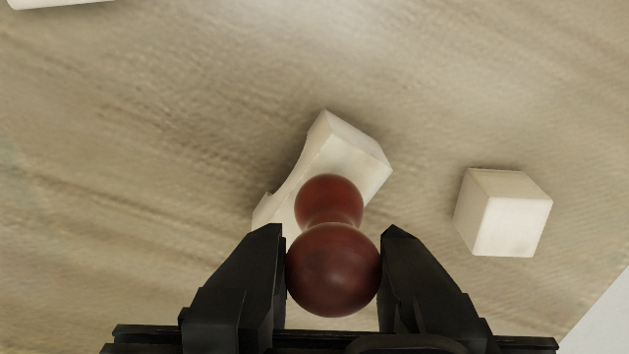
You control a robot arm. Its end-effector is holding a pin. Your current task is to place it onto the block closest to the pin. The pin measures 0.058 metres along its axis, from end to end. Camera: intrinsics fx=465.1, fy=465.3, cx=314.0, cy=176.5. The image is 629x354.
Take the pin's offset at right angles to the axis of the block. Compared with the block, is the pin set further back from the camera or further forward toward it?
Further forward
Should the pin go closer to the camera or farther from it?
Farther
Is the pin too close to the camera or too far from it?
Too close
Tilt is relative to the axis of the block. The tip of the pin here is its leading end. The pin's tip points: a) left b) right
b
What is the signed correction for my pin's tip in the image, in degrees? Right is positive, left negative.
-3.9°
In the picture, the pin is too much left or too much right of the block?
Too much right
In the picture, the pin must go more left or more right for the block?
More left
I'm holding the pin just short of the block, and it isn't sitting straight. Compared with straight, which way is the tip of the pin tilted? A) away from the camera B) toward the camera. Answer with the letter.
A
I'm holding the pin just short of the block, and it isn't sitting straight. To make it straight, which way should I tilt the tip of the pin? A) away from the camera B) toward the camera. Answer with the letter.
B
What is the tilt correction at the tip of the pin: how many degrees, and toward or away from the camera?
5.8° toward the camera
